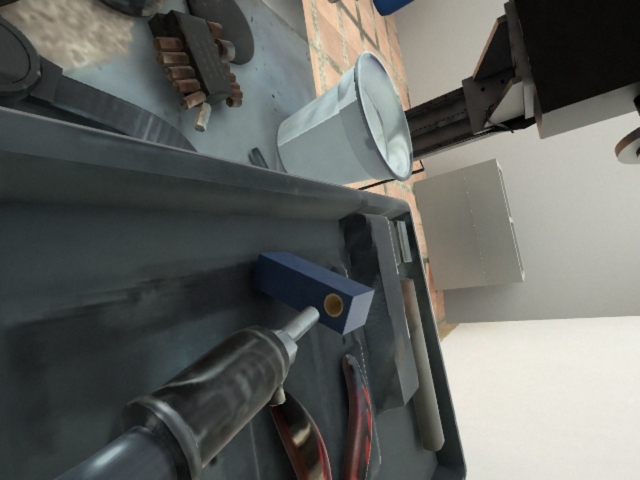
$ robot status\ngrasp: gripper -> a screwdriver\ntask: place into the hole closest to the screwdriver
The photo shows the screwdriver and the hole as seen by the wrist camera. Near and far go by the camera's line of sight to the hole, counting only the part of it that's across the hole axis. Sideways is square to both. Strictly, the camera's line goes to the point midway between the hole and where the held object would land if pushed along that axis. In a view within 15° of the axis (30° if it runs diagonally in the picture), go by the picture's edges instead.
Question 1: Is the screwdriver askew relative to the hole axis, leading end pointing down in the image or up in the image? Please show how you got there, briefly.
Leading end at (312, 313)
50 mm back along its center line: (236, 378)
If it were straight, that would be at (223, 344)
The difference has a component of 37.2 px down in the image
At about 3.24 px/mm, that's 37.2 / 3.24 = 11.5 mm
Its back end leans asin(11.5 / 50) = 13° that way, so its leading end points up in the image
So: up
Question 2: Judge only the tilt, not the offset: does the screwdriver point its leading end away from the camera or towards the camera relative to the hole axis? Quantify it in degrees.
0°
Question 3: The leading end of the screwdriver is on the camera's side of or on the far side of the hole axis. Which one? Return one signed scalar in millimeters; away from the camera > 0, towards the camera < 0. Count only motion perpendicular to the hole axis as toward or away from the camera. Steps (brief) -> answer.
Leading end at (312, 313), hole at (333, 305)
Gap along the axis ≈ 14.9 mm
Pushed straight in, it lands at (330, 307)
Its miss has a component of 3.9 px away from the camera
Scale that way ≈ 1.71 px/mm
Offset = 3.9 / 1.71 = 2.3 mm
So: 2.3
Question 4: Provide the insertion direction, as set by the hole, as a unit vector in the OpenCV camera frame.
[0.56, -0.01, 0.83]
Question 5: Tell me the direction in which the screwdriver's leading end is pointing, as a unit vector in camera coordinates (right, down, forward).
[0.46, -0.22, 0.86]
